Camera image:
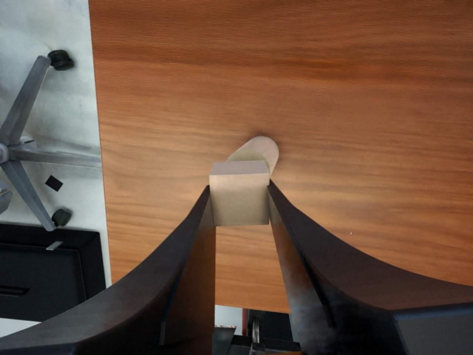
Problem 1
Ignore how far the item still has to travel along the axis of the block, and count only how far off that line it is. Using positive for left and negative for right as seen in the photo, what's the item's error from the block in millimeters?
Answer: +4 mm

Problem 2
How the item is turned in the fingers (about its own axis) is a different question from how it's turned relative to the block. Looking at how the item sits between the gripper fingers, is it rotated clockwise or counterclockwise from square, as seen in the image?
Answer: Clockwise

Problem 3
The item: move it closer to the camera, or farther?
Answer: Closer

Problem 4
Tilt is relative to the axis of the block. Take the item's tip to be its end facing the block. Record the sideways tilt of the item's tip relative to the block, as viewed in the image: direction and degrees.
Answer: Left, 4°
